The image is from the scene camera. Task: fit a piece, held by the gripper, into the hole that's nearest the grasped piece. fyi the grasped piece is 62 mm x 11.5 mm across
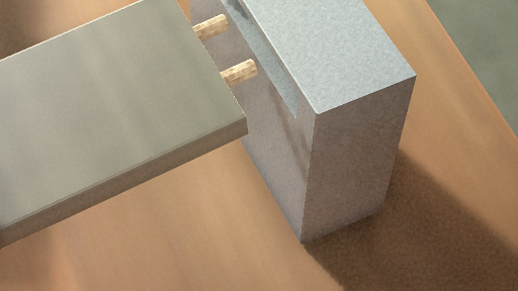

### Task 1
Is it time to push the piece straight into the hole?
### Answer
Not yet. Tilt the piece's tail end 4° up in the image and 4° towards the camera, pivoting on its leading end. Shift the piece 3.4 mm away from the camera. Then guide it straight in.
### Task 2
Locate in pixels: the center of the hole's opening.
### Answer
[253, 39]
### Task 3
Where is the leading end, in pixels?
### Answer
[241, 43]
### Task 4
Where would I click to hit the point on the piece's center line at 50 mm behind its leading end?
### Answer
[106, 103]
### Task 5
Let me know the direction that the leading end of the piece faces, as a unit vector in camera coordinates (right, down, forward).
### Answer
[0.89, -0.42, 0.18]
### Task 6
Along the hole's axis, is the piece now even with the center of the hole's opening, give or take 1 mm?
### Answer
No
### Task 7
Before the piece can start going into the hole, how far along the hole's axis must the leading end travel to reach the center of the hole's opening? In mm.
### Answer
5.8 mm
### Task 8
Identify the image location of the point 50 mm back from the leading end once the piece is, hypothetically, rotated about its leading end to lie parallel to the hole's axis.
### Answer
[103, 93]
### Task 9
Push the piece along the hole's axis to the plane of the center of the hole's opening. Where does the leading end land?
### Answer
[256, 37]
